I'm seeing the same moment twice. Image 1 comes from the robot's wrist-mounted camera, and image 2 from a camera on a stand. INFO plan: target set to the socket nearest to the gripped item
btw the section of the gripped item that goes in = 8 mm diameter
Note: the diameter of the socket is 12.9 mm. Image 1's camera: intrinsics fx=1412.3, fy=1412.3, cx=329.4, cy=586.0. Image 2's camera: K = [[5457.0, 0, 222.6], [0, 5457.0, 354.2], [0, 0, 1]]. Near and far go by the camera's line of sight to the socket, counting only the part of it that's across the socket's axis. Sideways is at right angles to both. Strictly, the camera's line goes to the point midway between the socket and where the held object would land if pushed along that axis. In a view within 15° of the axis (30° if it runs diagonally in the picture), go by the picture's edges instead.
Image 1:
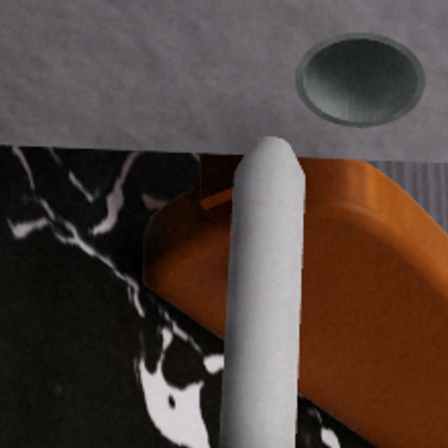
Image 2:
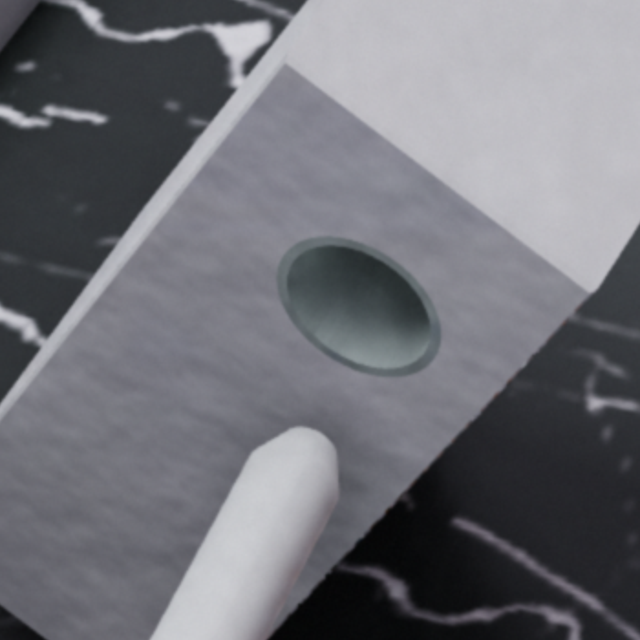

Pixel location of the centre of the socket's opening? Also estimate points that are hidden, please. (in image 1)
(360, 82)
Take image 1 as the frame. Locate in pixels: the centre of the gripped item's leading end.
(270, 147)
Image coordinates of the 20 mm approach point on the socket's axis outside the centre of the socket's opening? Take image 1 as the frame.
(355, 225)
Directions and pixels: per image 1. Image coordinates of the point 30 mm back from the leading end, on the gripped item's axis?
(259, 384)
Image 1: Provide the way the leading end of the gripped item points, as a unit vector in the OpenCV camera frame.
[0.03, -0.95, 0.33]
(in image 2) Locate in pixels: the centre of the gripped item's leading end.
(311, 445)
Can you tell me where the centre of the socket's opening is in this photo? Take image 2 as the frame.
(358, 307)
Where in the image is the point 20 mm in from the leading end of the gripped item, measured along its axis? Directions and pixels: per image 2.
(218, 620)
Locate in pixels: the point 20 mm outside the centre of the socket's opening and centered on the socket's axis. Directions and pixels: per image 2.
(247, 470)
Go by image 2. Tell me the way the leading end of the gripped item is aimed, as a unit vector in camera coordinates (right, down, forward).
[0.38, -0.68, 0.62]
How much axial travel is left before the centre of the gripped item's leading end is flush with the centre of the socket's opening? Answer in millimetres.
6.5 mm
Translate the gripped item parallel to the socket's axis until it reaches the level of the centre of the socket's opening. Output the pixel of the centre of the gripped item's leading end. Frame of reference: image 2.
(346, 393)
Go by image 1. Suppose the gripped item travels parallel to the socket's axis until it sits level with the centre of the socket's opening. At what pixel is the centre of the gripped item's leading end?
(273, 103)
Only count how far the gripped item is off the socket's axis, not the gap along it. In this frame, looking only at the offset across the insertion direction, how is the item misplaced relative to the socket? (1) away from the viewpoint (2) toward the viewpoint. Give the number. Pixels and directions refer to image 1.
1
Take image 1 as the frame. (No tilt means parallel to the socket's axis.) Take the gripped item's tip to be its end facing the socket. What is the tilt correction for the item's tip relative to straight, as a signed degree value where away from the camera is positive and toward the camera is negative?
+5°
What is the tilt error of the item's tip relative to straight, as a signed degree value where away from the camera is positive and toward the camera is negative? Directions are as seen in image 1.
-5°
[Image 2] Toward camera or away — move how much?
10.1 mm toward the camera.
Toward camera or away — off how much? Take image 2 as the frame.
10.1 mm away from the camera.
